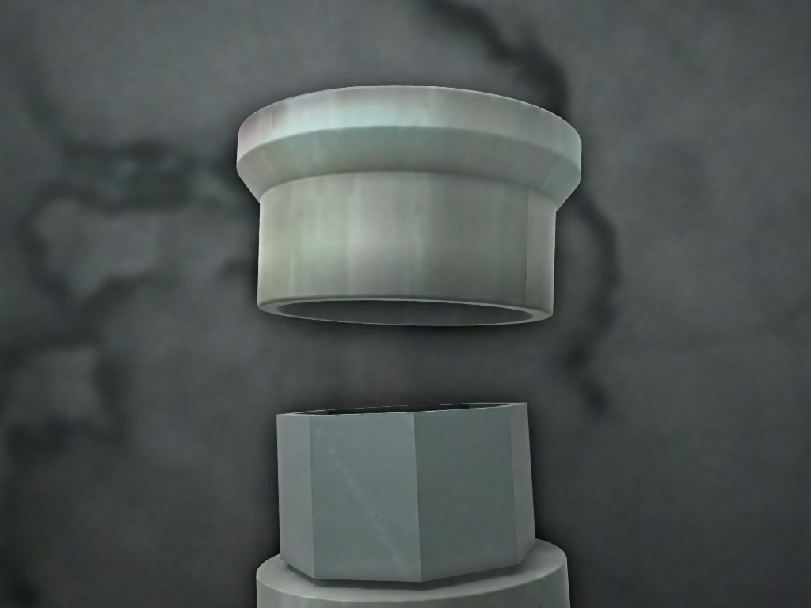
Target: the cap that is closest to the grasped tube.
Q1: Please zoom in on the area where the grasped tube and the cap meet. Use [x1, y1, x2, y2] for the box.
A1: [240, 178, 670, 608]
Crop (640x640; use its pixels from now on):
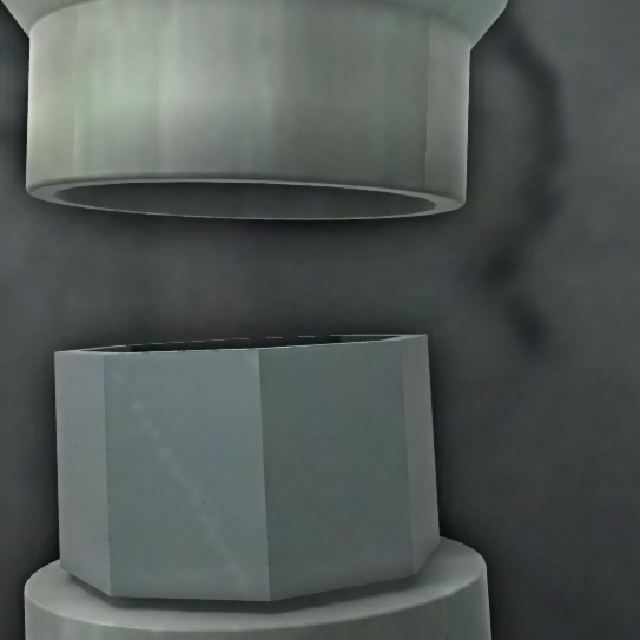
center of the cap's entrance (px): (245, 202)
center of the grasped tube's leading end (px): (242, 342)
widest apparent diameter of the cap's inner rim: 382 px
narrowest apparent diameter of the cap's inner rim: 35 px
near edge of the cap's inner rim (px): (246, 182)
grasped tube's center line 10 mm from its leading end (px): (250, 500)
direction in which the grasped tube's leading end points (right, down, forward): [-0.05, -0.99, 0.11]
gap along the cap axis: 9.1 mm
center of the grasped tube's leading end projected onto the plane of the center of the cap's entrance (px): (246, 200)
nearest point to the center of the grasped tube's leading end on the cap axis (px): (241, 341)
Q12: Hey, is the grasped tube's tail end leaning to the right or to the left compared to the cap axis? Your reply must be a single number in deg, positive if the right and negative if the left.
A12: +5
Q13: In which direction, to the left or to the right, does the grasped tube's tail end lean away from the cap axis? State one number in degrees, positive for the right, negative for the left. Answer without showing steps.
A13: +5
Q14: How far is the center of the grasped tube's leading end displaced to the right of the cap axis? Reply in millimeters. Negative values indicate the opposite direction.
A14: +0.1
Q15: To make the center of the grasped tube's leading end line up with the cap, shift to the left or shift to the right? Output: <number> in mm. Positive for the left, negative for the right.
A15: +0.1
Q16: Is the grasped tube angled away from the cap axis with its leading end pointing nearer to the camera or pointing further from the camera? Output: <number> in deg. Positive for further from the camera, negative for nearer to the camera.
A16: 0
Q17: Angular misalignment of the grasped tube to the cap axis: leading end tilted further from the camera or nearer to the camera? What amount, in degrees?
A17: 0°
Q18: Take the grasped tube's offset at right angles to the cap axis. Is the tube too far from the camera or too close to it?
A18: Too close to the camera, by 1.6 mm.
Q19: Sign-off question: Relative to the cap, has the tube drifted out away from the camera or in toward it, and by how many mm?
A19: In toward the camera, 1.6 mm
